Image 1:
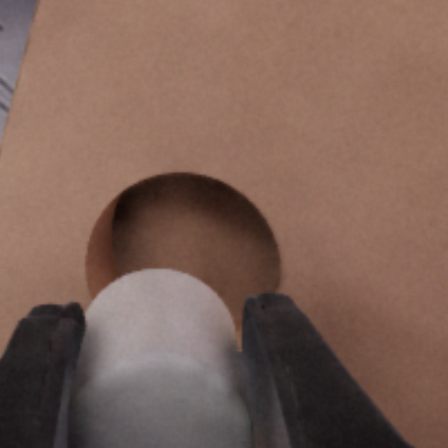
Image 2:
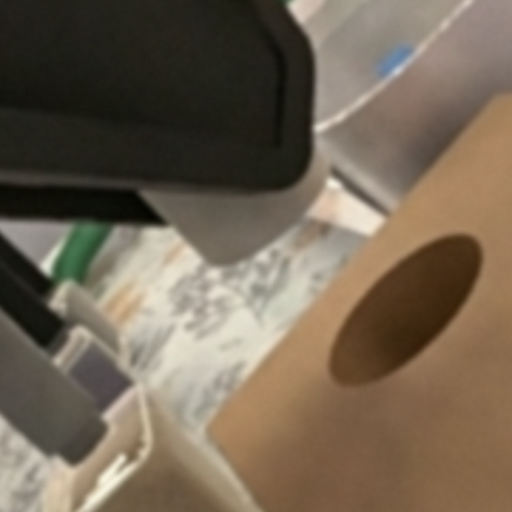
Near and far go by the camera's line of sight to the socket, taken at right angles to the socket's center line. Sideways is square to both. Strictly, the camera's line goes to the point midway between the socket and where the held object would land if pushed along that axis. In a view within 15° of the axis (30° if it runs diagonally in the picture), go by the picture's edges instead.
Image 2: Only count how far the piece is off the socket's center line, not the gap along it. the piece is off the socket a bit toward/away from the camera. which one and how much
toward, 1.4 mm
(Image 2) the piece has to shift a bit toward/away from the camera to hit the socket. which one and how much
away, 1.4 mm
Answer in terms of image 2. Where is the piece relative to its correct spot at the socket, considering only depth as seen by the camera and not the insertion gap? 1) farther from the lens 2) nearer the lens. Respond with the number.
2
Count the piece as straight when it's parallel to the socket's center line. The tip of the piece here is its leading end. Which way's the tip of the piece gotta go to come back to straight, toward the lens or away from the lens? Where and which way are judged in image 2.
Toward
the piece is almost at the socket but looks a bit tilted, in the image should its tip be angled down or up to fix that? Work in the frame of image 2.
its tip should be angled up.
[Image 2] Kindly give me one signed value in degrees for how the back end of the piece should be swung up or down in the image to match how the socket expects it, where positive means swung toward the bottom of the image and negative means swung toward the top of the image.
+5°
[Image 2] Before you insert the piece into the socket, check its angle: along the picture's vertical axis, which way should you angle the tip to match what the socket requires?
Up
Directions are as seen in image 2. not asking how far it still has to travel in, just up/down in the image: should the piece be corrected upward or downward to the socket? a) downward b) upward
b
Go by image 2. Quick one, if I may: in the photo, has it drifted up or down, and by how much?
Down, 2.6 mm
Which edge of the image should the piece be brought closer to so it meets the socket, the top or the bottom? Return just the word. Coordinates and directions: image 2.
top
